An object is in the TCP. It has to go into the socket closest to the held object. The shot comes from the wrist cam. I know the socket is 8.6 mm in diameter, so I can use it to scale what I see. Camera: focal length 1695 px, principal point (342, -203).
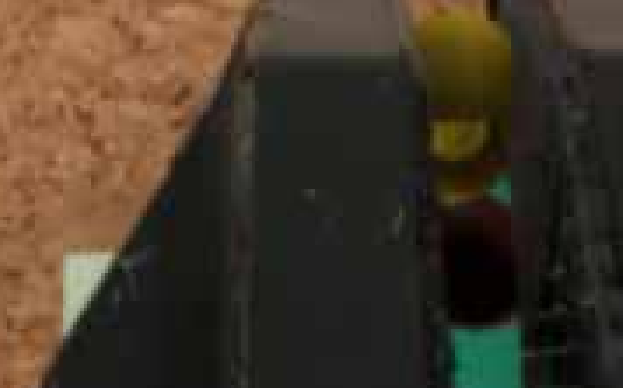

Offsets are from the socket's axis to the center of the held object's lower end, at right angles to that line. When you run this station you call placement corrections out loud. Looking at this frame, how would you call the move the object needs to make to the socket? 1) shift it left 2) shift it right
2
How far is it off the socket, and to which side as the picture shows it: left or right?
1.5 mm to the left
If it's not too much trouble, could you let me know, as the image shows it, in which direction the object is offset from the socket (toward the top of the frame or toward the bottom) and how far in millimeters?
Toward the top of the frame, 2.9 mm
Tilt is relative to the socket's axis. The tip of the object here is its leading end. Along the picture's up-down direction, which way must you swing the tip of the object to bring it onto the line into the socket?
Upward
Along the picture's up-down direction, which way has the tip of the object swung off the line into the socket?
Downward
